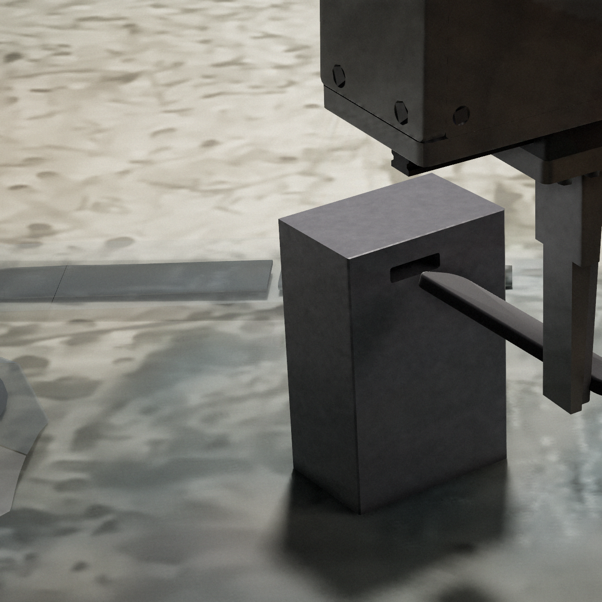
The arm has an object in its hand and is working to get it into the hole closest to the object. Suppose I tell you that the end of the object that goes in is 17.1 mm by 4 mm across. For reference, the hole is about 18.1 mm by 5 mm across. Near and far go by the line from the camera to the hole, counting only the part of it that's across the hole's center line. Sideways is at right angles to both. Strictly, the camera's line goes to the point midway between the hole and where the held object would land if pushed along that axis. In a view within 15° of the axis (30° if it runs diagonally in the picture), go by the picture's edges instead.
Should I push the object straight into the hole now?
No. Roll the object 20° counterclockwise, as seen from its tail end. Then slide it straight in.
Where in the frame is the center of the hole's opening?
(415, 267)
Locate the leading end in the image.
(434, 277)
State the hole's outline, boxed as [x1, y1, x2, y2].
[389, 252, 440, 283]
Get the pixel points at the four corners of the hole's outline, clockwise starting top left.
(389, 268), (439, 252), (440, 267), (390, 283)
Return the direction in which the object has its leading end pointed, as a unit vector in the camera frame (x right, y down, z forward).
[-0.52, -0.35, 0.78]
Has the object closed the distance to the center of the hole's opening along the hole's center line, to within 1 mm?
No
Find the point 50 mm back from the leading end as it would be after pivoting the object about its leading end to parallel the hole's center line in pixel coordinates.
(542, 338)
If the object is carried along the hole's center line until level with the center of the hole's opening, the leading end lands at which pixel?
(415, 266)
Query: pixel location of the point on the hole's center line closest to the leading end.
(434, 278)
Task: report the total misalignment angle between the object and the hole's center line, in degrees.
2°
